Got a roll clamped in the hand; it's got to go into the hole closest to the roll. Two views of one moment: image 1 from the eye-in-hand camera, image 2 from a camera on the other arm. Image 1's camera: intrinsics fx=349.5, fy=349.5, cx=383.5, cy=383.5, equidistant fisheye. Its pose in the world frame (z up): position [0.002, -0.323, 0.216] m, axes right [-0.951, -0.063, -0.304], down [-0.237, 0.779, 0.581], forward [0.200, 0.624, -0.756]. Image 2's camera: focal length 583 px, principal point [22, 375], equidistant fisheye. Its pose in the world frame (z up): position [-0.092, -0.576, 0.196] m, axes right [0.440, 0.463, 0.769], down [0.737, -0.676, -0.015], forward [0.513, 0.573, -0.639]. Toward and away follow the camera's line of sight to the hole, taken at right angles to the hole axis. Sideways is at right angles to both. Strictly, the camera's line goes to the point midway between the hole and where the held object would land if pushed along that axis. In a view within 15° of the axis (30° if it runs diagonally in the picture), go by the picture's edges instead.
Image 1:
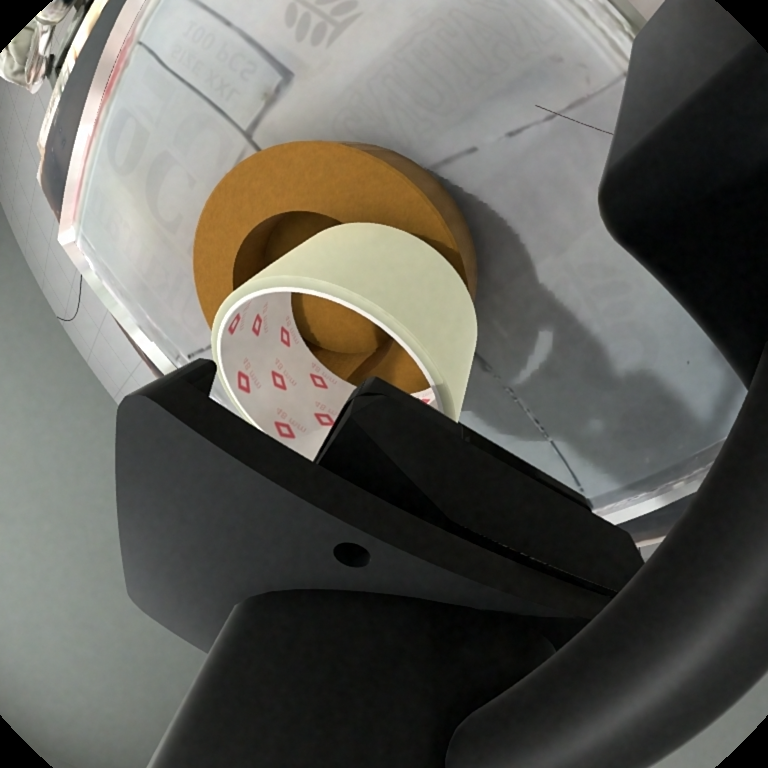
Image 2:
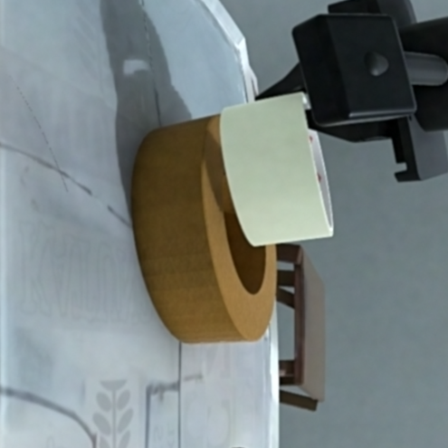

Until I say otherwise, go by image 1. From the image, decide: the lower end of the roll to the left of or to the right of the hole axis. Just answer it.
right
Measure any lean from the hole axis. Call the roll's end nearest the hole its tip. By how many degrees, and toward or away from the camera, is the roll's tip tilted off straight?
4 degrees, toward the camera.
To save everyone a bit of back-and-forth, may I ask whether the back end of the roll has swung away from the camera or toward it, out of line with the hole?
Away
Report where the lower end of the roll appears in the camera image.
[372, 323]
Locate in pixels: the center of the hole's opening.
[306, 304]
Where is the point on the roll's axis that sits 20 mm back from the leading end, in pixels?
[352, 351]
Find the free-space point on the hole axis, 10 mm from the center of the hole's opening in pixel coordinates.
[295, 313]
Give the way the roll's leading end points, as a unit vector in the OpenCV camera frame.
[0.32, -0.64, 0.70]
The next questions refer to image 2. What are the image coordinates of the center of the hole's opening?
[246, 226]
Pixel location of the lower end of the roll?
[242, 176]
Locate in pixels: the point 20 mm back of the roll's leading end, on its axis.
[274, 170]
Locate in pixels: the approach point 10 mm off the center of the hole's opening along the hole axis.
[261, 224]
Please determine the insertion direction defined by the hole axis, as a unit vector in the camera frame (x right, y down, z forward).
[-0.77, 0.02, 0.64]
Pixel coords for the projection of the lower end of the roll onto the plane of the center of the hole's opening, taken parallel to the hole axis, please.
[230, 178]
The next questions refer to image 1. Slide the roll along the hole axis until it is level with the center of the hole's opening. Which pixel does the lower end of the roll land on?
[377, 316]
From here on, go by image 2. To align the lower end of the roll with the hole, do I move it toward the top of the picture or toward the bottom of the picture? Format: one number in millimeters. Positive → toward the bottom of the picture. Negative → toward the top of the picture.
30.9
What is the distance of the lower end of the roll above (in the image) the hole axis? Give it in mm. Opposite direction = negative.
30.9
